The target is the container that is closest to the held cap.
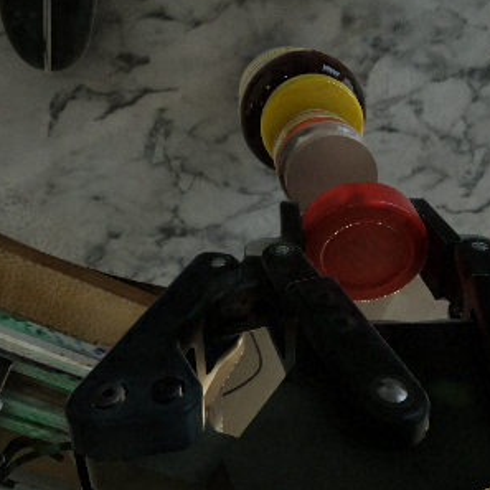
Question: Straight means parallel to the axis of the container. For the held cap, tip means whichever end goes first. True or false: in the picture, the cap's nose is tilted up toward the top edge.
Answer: True

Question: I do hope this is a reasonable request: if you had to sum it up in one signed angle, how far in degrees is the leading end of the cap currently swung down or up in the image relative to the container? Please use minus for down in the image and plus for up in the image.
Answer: +12.7°

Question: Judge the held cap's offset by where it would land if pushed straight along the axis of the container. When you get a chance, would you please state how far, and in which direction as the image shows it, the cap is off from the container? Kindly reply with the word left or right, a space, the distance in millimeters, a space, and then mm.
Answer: right 2.5 mm

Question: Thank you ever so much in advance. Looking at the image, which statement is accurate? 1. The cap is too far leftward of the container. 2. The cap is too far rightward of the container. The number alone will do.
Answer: 2

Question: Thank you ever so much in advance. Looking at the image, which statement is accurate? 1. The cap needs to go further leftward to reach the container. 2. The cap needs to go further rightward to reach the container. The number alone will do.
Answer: 1

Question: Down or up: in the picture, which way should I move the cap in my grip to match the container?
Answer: up

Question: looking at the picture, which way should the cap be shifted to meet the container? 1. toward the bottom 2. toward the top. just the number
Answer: 2

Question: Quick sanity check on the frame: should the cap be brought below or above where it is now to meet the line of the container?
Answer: Above

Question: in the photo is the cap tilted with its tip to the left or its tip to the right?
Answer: right

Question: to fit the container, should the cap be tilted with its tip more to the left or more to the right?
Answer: left

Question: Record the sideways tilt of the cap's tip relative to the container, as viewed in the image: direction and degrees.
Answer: Right, 4.0°
